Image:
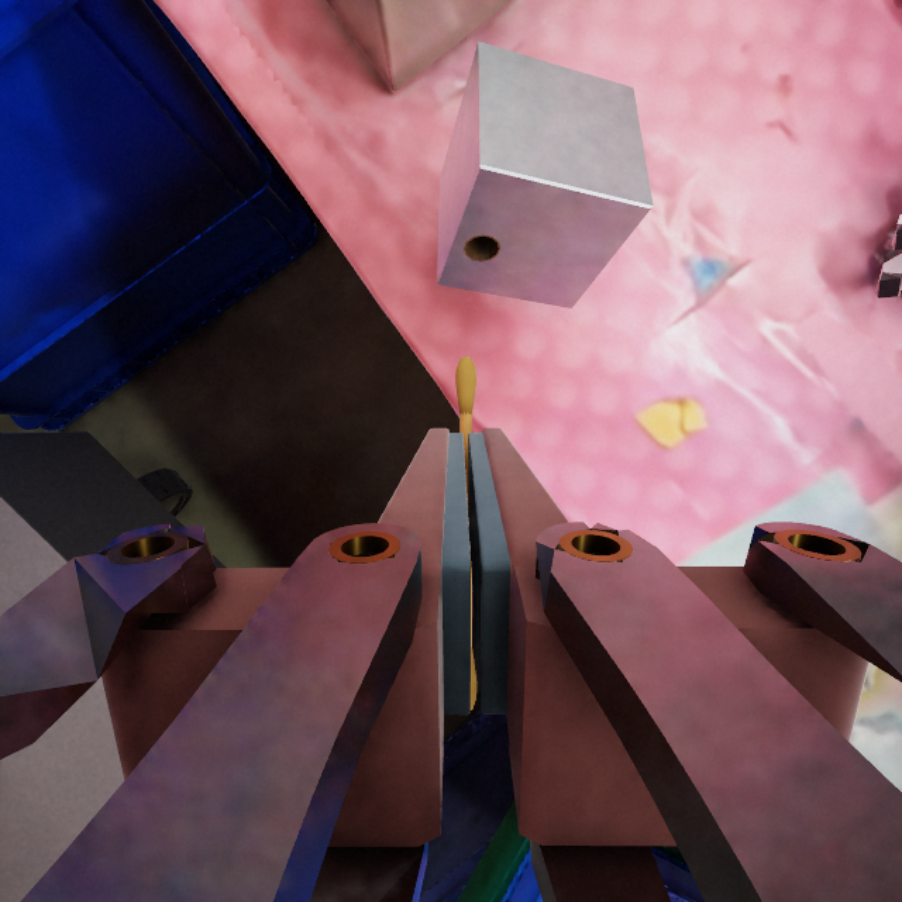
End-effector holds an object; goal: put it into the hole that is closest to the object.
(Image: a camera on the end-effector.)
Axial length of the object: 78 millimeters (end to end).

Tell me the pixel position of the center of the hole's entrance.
[482, 248]
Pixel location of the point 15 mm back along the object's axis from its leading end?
[465, 421]
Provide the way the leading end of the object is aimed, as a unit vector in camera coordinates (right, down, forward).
[0.00, -0.99, 0.11]
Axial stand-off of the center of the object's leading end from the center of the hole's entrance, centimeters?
3.38 cm
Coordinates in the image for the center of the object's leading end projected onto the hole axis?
[483, 363]
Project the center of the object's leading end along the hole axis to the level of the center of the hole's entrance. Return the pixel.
[465, 240]
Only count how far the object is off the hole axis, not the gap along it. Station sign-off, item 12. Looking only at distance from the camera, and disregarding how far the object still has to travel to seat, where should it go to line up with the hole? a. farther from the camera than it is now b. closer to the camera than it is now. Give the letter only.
a
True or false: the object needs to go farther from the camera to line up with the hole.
True
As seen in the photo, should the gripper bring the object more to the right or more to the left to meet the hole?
It should bring it more to the right.
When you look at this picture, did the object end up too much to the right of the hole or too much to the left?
left
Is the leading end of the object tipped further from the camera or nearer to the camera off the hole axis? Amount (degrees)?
14° nearer
